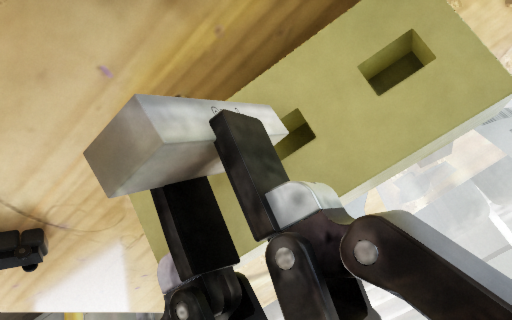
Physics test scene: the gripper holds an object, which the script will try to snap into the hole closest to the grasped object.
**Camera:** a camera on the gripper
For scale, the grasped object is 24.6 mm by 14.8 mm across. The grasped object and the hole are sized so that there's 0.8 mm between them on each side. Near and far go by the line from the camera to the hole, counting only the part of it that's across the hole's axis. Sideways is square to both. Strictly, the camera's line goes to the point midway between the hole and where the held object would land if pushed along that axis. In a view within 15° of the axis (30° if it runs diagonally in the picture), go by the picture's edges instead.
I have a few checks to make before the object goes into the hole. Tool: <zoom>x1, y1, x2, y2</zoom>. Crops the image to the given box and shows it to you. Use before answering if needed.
<zoom>120, 0, 390, 270</zoom>
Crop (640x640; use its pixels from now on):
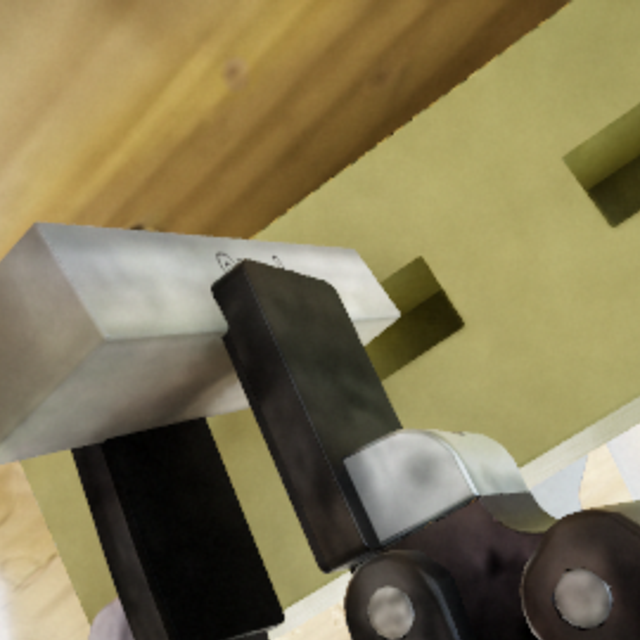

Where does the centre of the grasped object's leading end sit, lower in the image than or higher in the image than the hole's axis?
Lower

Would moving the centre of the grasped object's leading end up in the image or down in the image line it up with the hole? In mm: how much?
Up, 4.1 mm

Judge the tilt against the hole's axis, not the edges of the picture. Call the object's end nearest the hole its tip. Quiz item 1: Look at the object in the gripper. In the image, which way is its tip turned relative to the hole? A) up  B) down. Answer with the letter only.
A

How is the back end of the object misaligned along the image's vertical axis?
Tilted down

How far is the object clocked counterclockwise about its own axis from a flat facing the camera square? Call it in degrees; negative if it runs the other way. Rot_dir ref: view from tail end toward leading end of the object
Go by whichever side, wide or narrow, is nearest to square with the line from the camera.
32

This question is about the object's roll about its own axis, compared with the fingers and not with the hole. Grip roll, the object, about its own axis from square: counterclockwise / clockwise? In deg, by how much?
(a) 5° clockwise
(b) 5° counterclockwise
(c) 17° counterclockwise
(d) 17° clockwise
b

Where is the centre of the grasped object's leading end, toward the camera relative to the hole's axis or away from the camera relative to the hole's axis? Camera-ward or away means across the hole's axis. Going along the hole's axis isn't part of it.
Away

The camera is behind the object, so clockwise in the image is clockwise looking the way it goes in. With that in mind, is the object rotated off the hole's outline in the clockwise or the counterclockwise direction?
It's rotated off in the counterclockwise direction.

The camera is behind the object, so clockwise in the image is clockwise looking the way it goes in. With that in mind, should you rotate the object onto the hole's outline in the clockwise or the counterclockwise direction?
Rotate it in the clockwise direction.

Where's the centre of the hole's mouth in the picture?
(384, 329)

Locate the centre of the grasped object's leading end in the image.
(327, 324)

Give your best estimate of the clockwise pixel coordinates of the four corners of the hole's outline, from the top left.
(308, 332), (421, 254), (466, 325), (349, 402)

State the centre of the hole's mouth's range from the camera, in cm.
16.9 cm

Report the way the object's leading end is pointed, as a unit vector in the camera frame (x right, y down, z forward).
[0.45, -0.09, 0.89]

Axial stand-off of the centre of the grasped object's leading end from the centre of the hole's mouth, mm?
12.2 mm

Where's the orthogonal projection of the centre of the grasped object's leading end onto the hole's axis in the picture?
(363, 316)

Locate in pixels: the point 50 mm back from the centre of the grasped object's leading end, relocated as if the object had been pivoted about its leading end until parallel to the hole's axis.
(184, 251)

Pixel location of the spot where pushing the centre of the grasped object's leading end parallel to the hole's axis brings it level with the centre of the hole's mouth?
(351, 335)
